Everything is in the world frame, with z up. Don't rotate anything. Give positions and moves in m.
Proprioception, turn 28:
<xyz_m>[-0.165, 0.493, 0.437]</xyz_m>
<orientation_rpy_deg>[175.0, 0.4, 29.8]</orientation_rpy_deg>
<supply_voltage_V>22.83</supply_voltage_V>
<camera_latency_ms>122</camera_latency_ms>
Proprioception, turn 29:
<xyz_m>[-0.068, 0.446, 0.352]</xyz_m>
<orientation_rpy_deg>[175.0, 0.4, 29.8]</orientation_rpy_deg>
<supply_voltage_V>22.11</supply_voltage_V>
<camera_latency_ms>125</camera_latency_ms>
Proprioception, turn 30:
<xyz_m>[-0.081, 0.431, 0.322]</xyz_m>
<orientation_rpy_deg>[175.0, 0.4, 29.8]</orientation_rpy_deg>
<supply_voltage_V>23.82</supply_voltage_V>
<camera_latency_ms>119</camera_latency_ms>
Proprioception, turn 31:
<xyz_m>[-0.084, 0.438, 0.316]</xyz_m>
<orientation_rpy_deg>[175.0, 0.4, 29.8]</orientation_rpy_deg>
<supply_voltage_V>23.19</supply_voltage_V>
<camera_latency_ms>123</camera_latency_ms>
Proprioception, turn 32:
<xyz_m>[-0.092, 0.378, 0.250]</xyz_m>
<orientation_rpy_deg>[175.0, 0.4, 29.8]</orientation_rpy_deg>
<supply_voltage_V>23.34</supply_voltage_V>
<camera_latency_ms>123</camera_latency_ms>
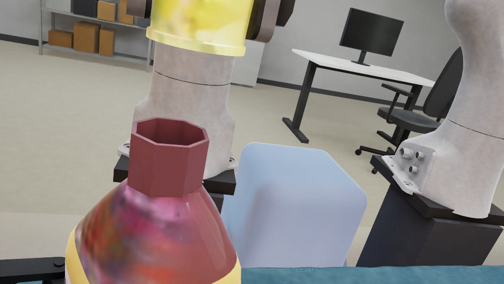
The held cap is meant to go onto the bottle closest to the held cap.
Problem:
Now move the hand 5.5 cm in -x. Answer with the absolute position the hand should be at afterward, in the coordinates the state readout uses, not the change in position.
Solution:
[-0.147, 0.378, 0.250]
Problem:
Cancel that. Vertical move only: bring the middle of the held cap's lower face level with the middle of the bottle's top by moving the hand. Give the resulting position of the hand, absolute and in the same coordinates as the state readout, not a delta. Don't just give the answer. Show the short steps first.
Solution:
Now at [-0.092, 0.378, 0.250]
Move by [0.000, 0.000, -0.029]
x: -0.092 + 0.000 = -0.092
y: 0.378 + 0.000 = 0.378
z: 0.250 - 0.029 = 0.221
Answer: [-0.092, 0.378, 0.221]
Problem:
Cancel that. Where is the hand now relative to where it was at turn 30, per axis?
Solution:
[-0.011, -0.053, -0.072]
